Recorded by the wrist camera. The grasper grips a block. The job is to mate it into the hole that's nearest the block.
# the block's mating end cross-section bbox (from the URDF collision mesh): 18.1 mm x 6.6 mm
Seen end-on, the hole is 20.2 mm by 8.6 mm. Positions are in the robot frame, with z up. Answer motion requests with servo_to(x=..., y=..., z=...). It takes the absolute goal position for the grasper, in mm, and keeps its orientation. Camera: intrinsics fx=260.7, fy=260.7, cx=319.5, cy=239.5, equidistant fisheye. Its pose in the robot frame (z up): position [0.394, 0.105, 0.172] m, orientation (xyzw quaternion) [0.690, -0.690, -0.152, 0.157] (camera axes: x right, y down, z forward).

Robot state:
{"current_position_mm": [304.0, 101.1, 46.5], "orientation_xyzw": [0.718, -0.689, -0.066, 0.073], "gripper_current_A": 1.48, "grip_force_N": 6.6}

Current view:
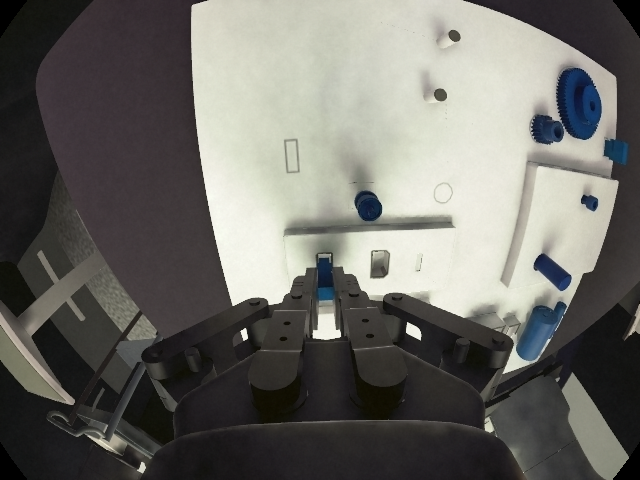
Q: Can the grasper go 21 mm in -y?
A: servo_to(x=304.0, y=80.1, z=46.5)
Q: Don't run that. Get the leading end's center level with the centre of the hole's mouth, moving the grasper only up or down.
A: servo_to(x=304.0, y=101.1, z=44.1)
